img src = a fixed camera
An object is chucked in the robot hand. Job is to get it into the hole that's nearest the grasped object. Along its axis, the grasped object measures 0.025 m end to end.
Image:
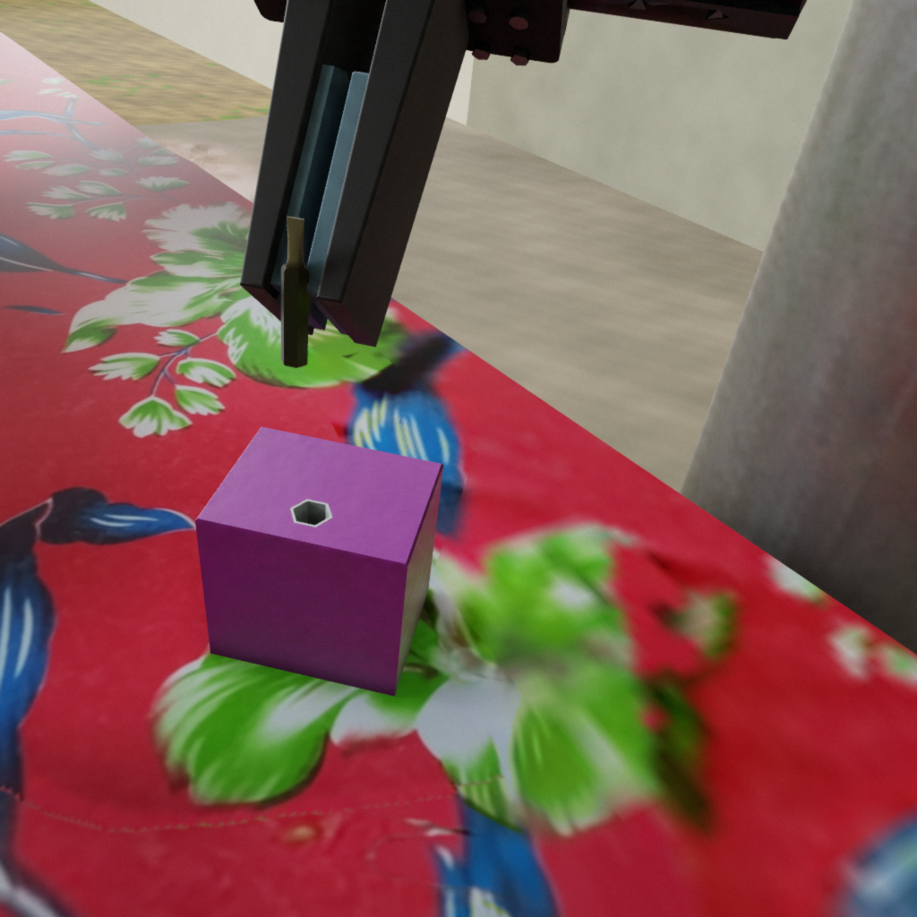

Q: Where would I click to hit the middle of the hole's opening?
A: (311, 512)

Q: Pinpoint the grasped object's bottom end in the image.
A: (294, 363)

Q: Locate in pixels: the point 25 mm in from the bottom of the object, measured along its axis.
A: (295, 217)

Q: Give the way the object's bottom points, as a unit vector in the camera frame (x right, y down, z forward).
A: [-0.12, 0.84, 0.53]

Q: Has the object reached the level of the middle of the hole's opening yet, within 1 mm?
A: No

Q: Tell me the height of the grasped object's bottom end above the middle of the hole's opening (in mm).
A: 34 mm

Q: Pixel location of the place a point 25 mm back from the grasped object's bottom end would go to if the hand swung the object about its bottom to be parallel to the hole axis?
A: (291, 222)

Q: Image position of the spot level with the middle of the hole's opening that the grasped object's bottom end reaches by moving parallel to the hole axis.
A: (296, 513)

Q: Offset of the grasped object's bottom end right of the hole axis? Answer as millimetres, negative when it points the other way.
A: -3

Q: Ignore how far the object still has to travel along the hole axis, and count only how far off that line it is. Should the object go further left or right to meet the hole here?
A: right

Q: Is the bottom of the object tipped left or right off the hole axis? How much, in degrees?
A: Left, 1°

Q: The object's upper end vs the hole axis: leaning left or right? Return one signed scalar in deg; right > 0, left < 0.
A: 1

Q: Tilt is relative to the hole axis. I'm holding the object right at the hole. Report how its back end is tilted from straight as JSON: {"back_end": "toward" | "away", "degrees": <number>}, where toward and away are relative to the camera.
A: {"back_end": "away", "degrees": 5}

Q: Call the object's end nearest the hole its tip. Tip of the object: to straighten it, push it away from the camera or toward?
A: Away

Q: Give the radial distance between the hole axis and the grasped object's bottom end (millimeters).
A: 3 mm
